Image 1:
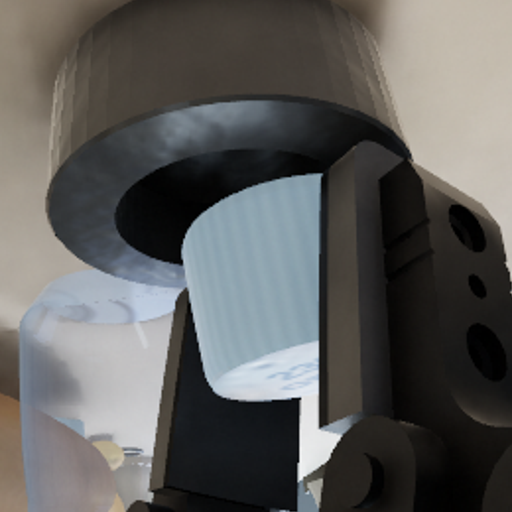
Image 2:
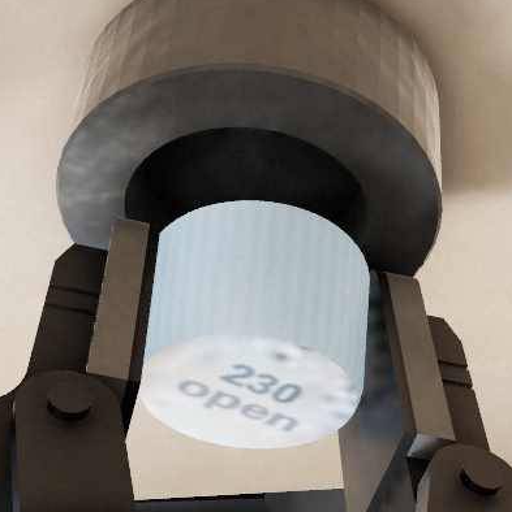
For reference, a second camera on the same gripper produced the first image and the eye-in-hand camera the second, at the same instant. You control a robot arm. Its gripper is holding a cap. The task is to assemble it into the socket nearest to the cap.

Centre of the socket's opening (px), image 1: [233, 217]
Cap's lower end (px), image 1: [291, 231]
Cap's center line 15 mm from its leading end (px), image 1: [312, 323]
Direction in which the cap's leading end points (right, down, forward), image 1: [-0.23, -0.82, 0.52]
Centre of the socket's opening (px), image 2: [245, 219]
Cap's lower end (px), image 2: [257, 271]
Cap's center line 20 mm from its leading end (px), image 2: [247, 382]
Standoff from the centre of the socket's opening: 3.0 mm
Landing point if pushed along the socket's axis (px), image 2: [258, 256]
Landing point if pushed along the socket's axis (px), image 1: [288, 214]
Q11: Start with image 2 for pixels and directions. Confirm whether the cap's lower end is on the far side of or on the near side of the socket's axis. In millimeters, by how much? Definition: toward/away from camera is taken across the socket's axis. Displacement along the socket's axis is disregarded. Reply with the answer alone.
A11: Far side, 8.2 mm
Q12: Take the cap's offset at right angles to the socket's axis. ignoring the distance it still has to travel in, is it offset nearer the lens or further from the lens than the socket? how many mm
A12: further from the lens, 8.2 mm
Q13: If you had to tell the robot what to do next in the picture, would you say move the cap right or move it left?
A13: I'd say move it left.
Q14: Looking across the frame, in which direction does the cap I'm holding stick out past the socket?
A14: To the right.
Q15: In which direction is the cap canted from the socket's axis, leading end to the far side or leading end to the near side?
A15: Near side
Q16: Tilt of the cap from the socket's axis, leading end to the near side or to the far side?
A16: Near side
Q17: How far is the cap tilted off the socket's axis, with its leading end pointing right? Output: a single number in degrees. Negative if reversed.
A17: -1
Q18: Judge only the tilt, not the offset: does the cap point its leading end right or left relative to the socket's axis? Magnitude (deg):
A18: Left, 1 degree
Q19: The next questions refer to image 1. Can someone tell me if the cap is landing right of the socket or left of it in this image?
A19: It's landing right of it.
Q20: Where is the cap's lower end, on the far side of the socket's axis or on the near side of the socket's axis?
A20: Far side
